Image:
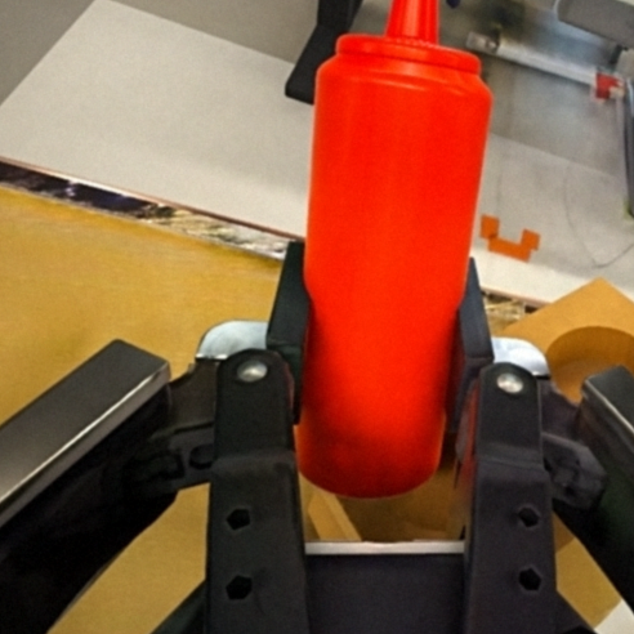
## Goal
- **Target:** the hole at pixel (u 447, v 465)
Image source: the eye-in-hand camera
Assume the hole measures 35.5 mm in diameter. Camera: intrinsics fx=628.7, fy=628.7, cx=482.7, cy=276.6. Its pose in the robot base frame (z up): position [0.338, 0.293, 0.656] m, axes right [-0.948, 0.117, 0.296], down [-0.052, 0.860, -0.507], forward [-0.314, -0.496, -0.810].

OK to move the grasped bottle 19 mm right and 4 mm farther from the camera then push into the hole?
Not yet. Swing the grasped bottle's back end 14 degrees left and 24 degrees closer to the camera, pivoting on its leading end. Then make that move, and slide it straight in.
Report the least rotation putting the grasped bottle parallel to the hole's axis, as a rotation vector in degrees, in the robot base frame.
[-23, 11, 10]
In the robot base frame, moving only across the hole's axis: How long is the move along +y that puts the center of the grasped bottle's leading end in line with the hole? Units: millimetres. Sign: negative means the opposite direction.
-5
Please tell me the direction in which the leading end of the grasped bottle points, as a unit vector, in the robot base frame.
[0.00, 0.68, -0.73]
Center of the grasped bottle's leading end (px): [366, 460]
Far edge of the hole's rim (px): [436, 410]
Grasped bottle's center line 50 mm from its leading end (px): [388, 253]
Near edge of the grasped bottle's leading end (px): [376, 503]
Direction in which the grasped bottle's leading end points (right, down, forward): [-0.14, 0.96, 0.26]
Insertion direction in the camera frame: [0.00, 0.75, 0.66]
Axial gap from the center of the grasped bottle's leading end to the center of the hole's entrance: 15 mm
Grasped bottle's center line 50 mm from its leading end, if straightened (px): [331, 306]
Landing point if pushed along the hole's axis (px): [374, 493]
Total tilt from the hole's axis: 28 degrees
